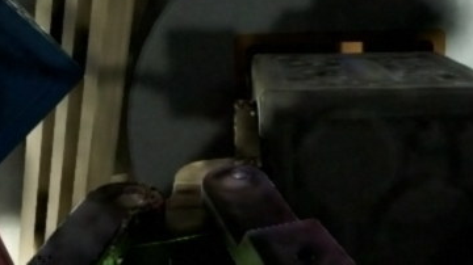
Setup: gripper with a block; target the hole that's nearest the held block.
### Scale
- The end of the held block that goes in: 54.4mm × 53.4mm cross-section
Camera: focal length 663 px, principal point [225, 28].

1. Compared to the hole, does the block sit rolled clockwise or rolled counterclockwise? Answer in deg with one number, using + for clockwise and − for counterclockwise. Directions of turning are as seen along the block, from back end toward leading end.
1

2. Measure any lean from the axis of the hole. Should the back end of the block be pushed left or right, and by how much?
Left, 4°

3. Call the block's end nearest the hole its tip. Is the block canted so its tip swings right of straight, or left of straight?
Left

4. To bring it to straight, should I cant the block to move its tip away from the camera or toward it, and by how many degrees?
Tip toward the camera, 4°
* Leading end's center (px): [344, 145]
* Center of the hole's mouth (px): [339, 132]
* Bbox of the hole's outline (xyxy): [245, 39, 433, 219]
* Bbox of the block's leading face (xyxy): [251, 50, 439, 236]
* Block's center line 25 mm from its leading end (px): [361, 173]
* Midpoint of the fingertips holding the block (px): [362, 132]
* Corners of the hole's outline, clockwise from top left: [245, 45], [433, 39], [429, 217], [250, 219]
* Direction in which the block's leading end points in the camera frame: [0.01, -0.11, 0.99]
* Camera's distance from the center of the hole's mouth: 20.9 cm
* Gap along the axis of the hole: 11.8 mm
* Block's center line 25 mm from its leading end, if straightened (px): [357, 181]
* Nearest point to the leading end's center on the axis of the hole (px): [344, 147]
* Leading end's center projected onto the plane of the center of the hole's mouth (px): [339, 130]
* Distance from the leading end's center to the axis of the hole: 0.7 mm
